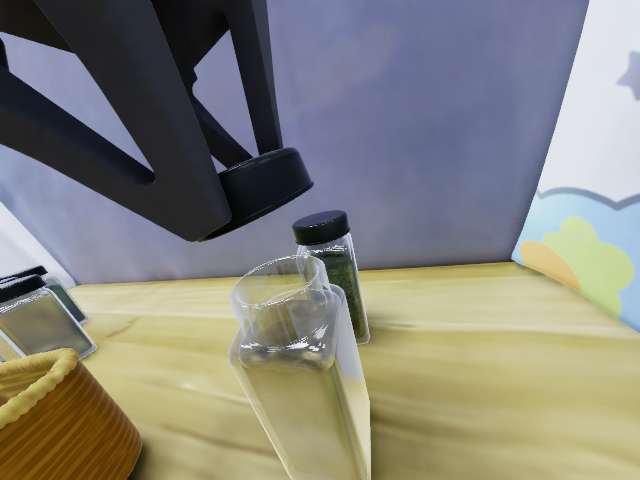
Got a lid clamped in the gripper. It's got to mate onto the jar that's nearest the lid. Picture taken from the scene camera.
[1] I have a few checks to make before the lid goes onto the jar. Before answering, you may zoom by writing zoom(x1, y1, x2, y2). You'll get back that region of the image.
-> zoom(140, 180, 360, 400)
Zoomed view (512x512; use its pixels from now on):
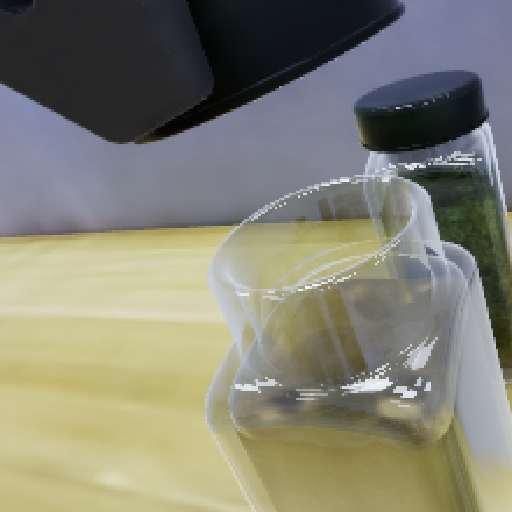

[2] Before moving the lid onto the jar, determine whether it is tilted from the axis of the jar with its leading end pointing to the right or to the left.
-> right

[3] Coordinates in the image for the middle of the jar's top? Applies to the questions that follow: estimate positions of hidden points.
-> (320, 222)

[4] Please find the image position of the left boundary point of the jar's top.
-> (204, 265)

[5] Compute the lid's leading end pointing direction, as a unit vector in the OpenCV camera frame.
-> [0.40, 0.85, 0.35]

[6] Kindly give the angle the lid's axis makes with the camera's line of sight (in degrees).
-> 85 deg

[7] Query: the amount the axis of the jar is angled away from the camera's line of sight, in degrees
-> 65 deg

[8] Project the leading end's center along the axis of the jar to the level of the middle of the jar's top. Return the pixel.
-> (327, 216)

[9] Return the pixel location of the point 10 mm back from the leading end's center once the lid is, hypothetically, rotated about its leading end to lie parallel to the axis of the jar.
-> (255, 4)
